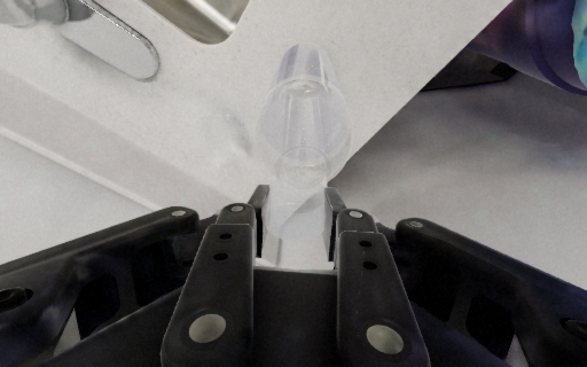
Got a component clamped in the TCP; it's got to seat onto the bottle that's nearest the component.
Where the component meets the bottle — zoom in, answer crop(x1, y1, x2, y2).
crop(240, 130, 380, 270)
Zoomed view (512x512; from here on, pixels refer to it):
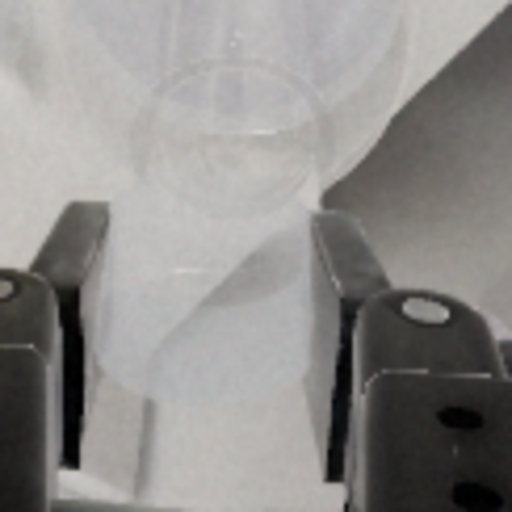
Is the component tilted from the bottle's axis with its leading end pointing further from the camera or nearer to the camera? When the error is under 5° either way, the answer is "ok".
Nearer
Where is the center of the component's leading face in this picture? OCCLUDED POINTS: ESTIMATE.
(207, 241)
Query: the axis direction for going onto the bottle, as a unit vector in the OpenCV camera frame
[0.04, -0.57, 0.82]
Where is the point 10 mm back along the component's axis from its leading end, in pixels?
(205, 298)
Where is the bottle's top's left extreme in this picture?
(127, 150)
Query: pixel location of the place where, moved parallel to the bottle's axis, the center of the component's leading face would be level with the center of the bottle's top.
(212, 151)
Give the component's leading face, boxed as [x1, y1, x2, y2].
[100, 163, 315, 307]
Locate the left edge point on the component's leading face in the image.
(100, 237)
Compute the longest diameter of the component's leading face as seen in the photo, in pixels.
215
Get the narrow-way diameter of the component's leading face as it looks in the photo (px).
143
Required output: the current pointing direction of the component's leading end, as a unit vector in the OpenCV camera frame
[0.04, -0.71, 0.70]
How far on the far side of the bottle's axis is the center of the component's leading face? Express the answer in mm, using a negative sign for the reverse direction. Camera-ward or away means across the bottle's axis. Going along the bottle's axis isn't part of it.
-0.4
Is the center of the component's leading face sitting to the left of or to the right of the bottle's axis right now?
Left
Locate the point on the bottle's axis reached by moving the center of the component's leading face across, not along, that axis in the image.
(230, 244)
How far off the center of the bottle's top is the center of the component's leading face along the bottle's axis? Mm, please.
23.5 mm
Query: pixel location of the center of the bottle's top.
(232, 154)
